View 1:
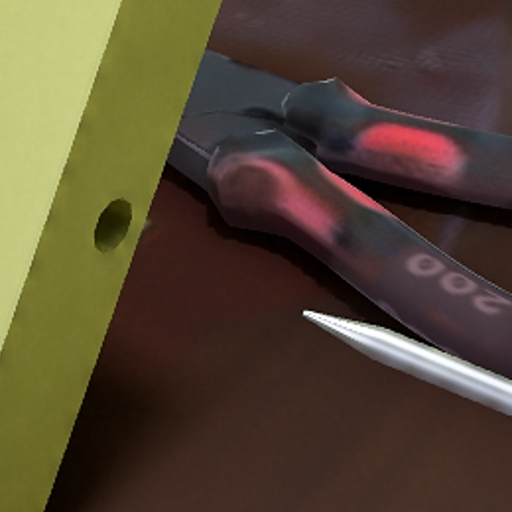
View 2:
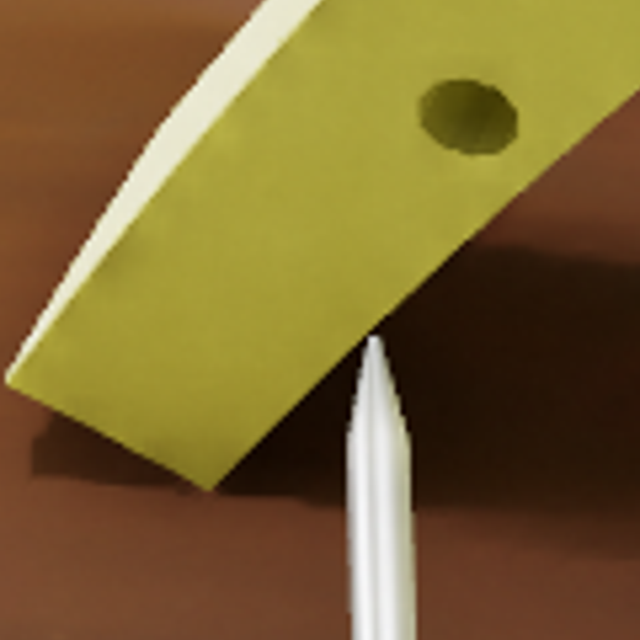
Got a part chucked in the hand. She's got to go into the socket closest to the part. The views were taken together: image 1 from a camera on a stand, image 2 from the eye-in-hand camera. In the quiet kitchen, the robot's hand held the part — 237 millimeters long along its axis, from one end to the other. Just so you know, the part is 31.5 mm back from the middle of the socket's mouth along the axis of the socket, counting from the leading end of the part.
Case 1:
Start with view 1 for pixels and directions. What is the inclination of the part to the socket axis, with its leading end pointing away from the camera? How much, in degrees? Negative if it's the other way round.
-21
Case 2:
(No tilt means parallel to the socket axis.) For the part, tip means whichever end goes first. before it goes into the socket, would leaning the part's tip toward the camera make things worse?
yes
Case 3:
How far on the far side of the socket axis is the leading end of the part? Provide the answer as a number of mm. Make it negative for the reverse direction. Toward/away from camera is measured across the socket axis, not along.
1.5
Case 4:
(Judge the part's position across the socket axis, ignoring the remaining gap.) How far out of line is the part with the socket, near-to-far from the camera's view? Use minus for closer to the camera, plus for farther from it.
+1.5 mm
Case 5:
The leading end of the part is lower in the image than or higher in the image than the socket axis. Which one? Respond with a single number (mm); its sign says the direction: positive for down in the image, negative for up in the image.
0.9
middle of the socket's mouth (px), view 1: [113, 225]
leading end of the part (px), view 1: [303, 312]
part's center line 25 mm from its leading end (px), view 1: [475, 383]
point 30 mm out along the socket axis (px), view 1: [292, 301]
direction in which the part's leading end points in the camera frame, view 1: [-0.92, -0.38, -0.01]
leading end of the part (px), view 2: [374, 338]
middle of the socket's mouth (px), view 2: [468, 118]
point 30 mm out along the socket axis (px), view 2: [371, 310]
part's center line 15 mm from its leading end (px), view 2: [379, 492]
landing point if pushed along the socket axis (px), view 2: [474, 134]
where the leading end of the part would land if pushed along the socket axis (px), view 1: [116, 233]
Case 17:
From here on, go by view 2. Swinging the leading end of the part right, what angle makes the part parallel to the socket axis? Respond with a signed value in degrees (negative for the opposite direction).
19
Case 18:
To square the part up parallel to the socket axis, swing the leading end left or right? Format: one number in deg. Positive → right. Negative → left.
19
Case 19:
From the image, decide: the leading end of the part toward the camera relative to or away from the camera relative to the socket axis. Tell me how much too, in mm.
away, 1.4 mm
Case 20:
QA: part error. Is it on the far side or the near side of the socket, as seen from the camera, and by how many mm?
Far side, 1.4 mm
